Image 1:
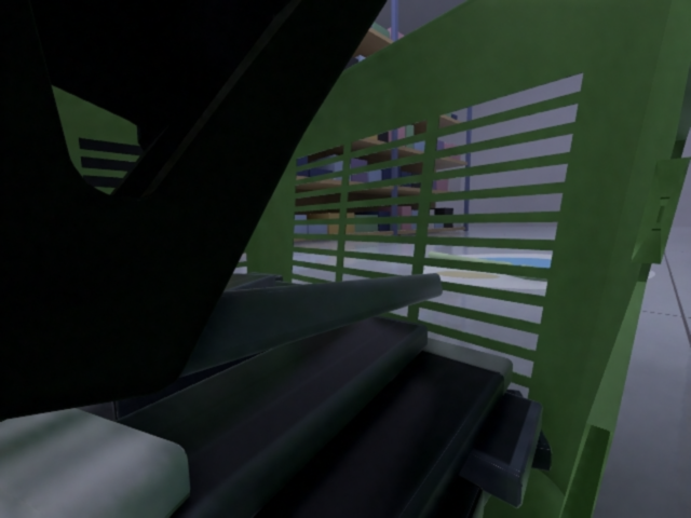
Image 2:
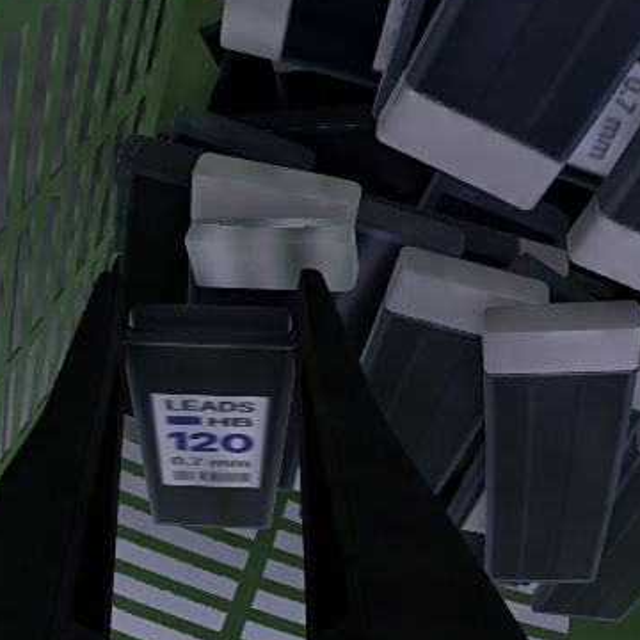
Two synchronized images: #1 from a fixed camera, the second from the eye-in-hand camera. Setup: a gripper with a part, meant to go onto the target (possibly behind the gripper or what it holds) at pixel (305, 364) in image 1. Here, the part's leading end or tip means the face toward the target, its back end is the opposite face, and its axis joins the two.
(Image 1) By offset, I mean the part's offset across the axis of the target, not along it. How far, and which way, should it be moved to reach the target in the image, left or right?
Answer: 5.1 mm left
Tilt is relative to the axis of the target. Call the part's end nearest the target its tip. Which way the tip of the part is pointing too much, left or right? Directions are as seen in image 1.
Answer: It points too much to the right.
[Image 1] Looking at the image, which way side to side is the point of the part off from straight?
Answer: Right
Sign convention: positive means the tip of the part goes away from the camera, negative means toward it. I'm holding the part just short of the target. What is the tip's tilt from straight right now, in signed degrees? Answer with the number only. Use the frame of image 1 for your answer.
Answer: -14
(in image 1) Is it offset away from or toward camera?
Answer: Toward
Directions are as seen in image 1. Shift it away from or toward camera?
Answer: Away
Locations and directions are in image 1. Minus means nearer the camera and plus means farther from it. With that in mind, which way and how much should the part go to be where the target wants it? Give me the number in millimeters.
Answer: +2.2 mm
